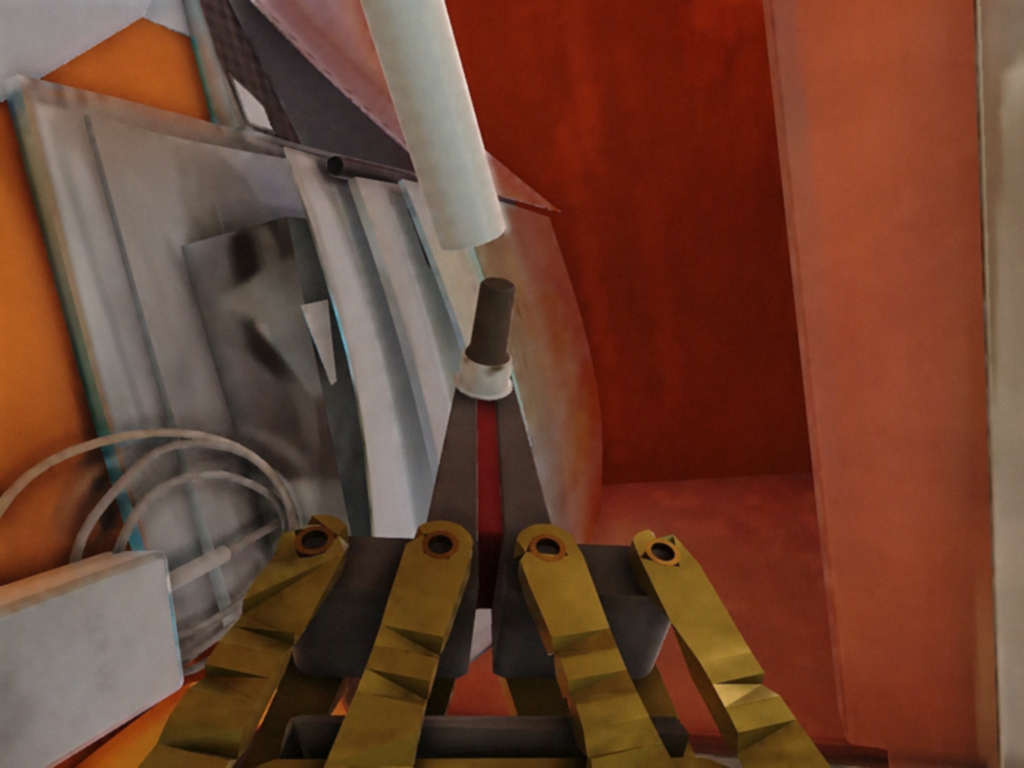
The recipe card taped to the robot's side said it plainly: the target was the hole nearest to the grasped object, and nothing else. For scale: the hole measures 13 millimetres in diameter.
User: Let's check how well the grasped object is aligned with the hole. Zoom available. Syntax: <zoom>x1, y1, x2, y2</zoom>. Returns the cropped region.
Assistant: <zoom>420, 180, 630, 390</zoom>
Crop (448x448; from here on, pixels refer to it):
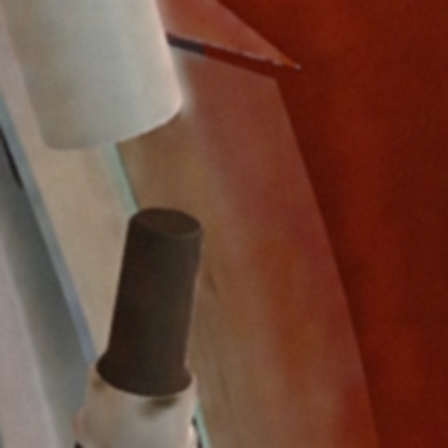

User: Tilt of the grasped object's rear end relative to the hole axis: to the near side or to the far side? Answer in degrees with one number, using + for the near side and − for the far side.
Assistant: -5.2
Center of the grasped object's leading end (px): [167, 220]
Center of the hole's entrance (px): [112, 122]
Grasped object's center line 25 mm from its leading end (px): [137, 418]
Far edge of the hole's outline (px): [108, 107]
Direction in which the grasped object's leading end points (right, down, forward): [0.15, -0.84, -0.53]
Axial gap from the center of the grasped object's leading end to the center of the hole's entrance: 11.7 mm
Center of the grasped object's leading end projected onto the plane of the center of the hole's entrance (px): [136, 115]
